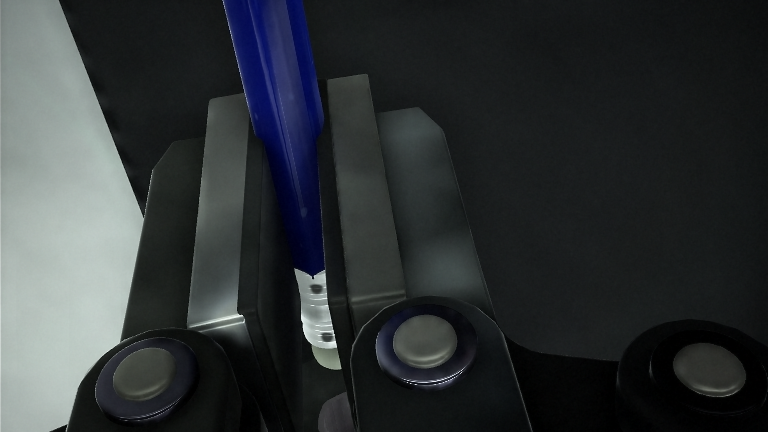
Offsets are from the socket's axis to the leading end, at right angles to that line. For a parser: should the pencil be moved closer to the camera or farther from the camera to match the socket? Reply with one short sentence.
It should be moved closer to the camera.
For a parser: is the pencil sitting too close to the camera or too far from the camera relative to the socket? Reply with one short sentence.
It is too far from the camera.
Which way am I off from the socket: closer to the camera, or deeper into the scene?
Deeper into the scene.
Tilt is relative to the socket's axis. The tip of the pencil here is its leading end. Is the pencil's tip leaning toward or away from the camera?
It's leaning away from the camera.
